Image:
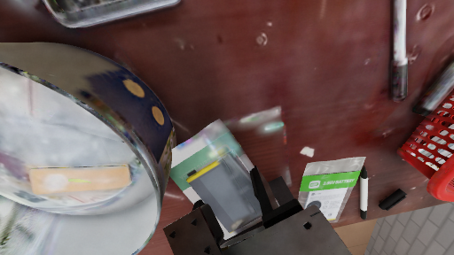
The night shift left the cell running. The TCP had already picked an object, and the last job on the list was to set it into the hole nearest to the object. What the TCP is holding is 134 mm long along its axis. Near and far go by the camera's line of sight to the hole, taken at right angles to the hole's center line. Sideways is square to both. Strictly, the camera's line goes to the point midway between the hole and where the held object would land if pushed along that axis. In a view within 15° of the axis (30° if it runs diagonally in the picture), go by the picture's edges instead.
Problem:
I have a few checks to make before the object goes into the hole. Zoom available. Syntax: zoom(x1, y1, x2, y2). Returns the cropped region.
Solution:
zoom(190, 65, 380, 255)
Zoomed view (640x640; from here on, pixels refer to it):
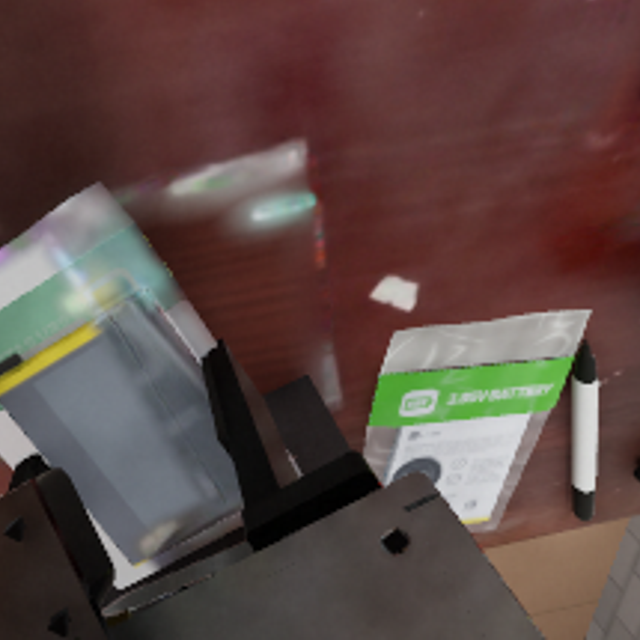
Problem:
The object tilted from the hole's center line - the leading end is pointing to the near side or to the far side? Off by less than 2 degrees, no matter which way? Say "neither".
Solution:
Near side
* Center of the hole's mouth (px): (204, 568)
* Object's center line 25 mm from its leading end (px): (176, 492)
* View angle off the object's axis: 50.8 degrees
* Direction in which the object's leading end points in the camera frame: [0.57, 0.80, 0.19]
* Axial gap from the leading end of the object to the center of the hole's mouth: 6.3 mm
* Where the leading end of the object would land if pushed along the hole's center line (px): (221, 550)
